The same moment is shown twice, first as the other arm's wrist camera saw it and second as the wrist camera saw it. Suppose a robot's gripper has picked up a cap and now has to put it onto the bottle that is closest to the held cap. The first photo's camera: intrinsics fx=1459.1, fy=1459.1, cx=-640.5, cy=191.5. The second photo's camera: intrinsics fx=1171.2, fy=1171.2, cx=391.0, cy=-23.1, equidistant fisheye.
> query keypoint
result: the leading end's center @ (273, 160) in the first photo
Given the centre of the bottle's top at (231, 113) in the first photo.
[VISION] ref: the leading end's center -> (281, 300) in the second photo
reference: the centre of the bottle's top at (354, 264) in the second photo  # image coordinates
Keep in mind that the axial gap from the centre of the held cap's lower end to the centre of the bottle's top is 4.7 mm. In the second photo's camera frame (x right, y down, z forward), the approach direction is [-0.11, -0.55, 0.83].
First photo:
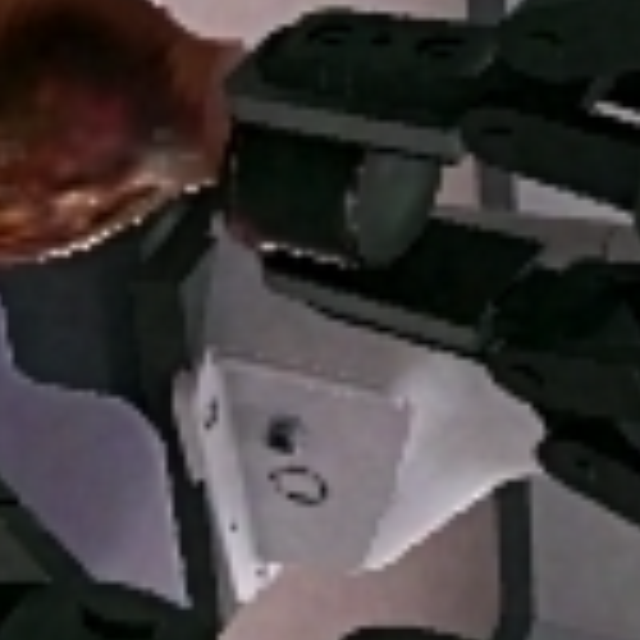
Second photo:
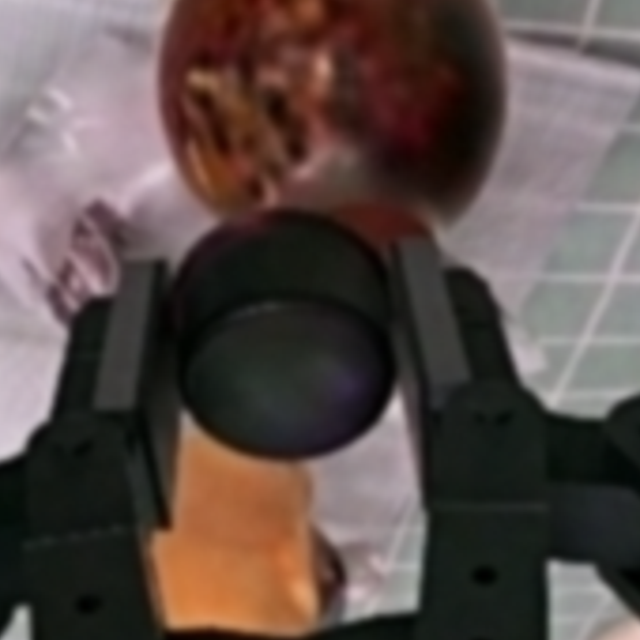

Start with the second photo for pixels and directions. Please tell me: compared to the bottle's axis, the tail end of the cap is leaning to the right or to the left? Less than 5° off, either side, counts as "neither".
neither
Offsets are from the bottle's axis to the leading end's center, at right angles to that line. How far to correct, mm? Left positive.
-12 mm
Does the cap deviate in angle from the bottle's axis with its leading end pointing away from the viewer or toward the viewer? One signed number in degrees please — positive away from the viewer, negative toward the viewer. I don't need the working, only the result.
+14
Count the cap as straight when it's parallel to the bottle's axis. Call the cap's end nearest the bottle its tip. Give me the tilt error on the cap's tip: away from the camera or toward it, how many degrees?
Away from the camera, 14°
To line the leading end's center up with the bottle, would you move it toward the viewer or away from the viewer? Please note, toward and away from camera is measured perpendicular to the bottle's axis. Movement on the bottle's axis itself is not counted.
Toward
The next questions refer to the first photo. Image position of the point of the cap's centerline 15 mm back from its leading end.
(362, 177)
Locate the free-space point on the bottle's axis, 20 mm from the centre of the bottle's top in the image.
(362, 118)
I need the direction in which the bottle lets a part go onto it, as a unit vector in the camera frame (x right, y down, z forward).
[-0.65, -0.08, 0.76]
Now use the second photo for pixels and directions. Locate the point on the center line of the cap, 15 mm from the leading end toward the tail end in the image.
(286, 361)
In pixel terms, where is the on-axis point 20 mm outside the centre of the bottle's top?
(367, 367)
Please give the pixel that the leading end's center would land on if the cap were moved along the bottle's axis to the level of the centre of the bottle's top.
(280, 278)
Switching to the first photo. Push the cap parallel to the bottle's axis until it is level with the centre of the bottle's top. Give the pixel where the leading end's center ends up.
(245, 158)
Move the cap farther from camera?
No
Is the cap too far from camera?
Yes
